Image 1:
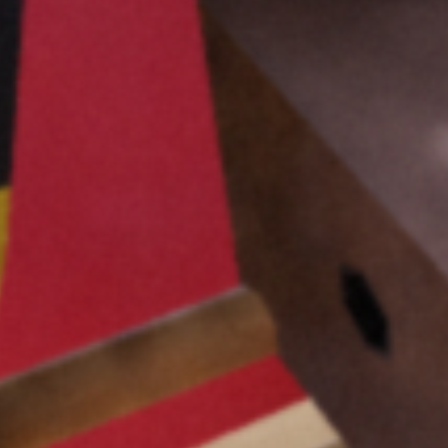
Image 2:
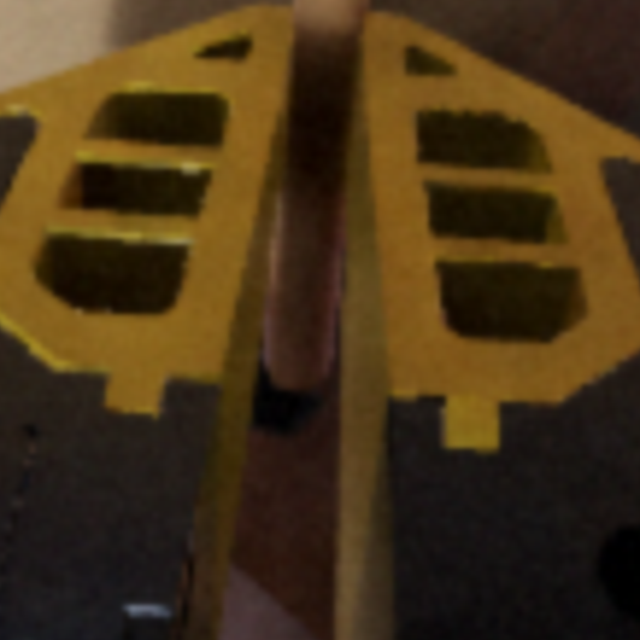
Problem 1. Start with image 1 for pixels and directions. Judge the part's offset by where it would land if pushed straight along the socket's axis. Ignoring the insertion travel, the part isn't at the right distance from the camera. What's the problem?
It's too far from the camera.
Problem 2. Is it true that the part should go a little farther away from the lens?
No
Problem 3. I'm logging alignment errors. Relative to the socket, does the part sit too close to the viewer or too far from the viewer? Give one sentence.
It sits too far from the viewer.
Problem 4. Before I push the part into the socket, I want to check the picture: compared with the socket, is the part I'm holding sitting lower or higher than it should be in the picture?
higher
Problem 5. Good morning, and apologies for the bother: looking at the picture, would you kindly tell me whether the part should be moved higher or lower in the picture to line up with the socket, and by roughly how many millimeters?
Lower, by 3.4 mm
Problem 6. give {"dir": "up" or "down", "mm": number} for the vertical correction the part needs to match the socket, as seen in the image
{"dir": "down", "mm": 3.4}
